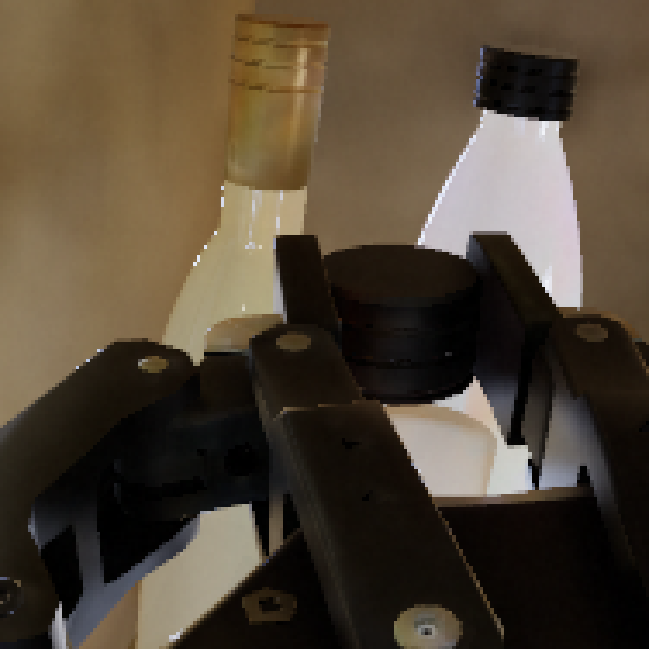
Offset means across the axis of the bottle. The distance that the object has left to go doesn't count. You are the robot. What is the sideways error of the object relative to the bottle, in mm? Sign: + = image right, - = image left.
-9.0 mm
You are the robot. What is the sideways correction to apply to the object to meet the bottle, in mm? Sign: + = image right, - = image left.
+9.0 mm
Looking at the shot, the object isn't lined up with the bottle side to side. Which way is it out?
Left
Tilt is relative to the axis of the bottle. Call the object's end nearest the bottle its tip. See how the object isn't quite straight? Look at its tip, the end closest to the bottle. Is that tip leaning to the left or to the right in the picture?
Right
